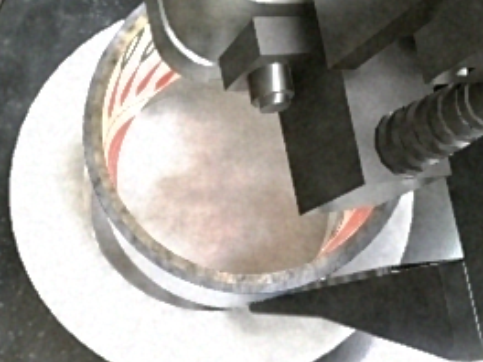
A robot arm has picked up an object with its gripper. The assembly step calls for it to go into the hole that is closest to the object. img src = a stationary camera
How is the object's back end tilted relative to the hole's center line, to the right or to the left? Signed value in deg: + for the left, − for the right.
-3

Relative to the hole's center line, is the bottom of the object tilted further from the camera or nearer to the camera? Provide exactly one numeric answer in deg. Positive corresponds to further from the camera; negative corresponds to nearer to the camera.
5

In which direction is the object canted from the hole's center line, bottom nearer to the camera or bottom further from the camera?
Further

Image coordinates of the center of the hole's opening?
(211, 184)

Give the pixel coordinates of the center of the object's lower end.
(232, 178)

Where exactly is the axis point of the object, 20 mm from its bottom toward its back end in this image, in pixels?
(238, 160)

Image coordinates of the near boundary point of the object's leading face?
(217, 307)

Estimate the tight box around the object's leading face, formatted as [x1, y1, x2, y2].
[101, 51, 361, 308]

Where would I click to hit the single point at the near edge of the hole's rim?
(196, 310)

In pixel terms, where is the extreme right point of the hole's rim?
(339, 198)

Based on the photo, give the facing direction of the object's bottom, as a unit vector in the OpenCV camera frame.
[-0.03, 0.06, 1.00]
